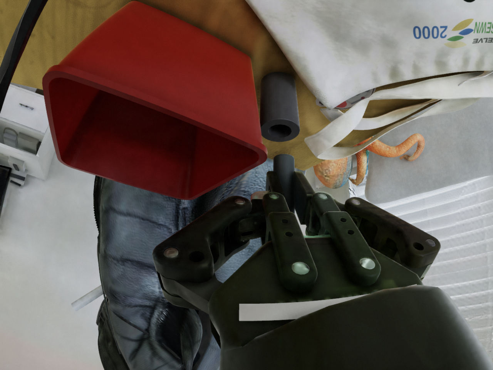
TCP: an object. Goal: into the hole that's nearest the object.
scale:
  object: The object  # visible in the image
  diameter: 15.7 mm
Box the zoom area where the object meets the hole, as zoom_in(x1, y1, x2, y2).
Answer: zoom_in(210, 100, 330, 220)
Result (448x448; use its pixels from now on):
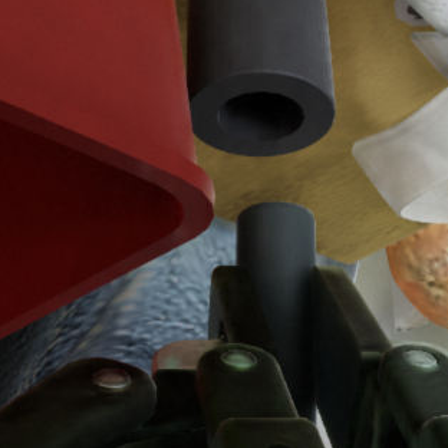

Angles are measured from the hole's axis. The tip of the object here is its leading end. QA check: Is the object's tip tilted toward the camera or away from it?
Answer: The tip is tilted 8° toward the camera.

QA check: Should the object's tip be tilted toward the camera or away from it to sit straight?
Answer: The tip should be tilted 8° away from the camera.

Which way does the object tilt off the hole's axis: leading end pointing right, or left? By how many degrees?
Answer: 1° right
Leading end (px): (275, 212)
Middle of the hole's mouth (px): (260, 117)
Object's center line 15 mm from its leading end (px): (276, 284)
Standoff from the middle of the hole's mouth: 23 mm
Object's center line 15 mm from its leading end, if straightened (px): (277, 280)
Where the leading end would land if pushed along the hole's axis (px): (272, 117)
